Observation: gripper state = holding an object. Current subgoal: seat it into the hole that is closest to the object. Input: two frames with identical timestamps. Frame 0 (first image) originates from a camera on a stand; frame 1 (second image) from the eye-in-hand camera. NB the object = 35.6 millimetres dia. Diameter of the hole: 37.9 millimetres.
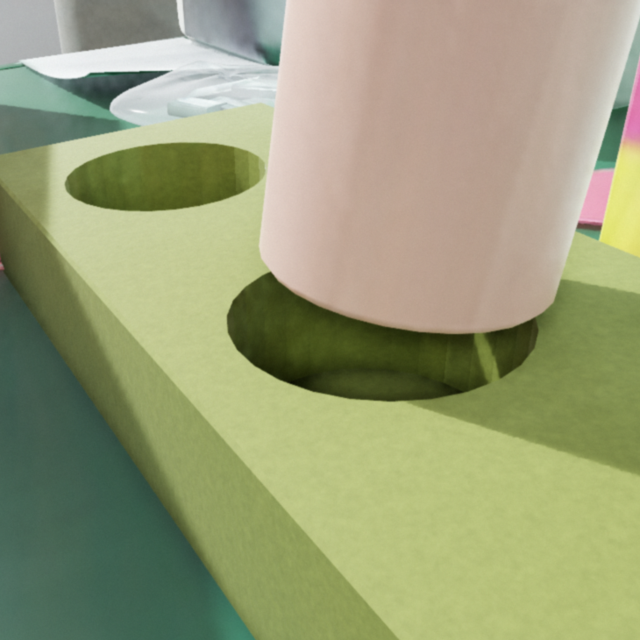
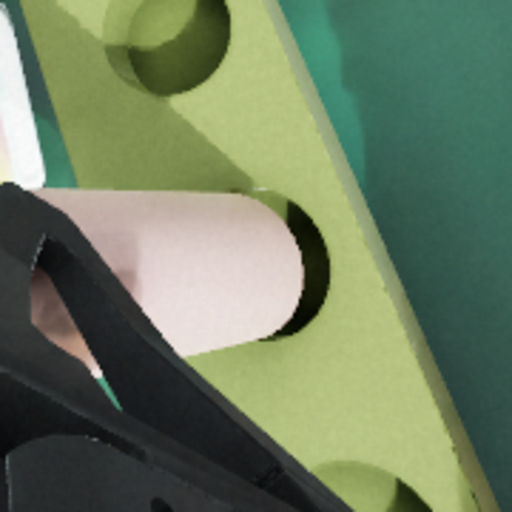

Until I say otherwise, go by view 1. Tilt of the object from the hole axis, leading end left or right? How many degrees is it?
Left, 7 degrees
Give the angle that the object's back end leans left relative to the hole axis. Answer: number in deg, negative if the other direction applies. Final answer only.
-7
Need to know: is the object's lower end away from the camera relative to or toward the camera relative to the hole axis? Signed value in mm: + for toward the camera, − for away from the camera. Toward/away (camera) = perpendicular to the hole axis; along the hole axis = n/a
-1.8
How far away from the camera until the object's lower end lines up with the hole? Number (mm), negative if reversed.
-1.8
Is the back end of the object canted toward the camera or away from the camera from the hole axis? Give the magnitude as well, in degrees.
Away, 4 degrees
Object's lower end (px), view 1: x=401, y=271
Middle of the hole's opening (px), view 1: x=377, y=314
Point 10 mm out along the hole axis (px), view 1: x=380, y=241
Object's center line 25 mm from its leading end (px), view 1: x=444, y=60
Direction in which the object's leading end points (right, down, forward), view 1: [-0.08, 0.88, 0.47]
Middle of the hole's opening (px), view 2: x=252, y=262
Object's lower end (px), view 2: x=234, y=265
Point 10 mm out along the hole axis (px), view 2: x=241, y=263
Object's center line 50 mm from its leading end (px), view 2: x=137, y=275
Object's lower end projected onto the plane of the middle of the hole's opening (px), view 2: x=240, y=265
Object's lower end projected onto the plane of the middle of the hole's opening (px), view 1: x=399, y=309
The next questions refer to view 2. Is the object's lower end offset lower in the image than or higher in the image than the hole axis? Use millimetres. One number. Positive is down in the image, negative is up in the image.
0.4
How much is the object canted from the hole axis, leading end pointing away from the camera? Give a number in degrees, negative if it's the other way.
-9
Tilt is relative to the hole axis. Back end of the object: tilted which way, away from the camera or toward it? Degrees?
Away from the camera, 9°
